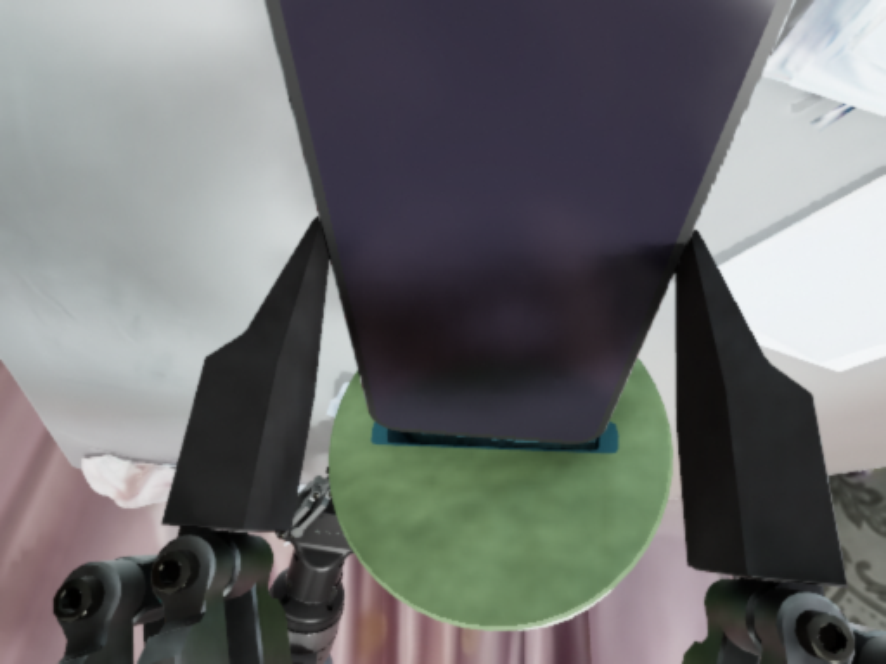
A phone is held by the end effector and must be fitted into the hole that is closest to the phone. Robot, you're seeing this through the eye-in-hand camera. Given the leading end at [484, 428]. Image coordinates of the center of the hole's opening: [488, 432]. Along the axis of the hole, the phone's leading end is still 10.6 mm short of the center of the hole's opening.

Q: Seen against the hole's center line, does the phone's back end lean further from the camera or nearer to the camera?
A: further
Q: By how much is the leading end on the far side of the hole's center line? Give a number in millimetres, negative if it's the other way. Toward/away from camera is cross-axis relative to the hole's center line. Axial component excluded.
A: -2.0
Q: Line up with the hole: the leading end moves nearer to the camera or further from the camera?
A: further
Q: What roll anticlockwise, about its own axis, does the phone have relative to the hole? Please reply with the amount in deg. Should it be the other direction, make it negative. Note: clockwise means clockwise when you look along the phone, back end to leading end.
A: 2
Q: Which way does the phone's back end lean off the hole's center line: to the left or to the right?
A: right
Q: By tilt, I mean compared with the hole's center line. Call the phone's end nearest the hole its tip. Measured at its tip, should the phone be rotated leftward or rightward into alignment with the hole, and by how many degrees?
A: Rightward, 14°
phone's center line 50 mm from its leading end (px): [492, 320]
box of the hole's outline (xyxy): [385, 416, 600, 450]
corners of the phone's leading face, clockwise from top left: [388, 410], [583, 424], [586, 447], [384, 431]
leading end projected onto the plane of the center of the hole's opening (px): [488, 438]
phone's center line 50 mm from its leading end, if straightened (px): [451, 354]
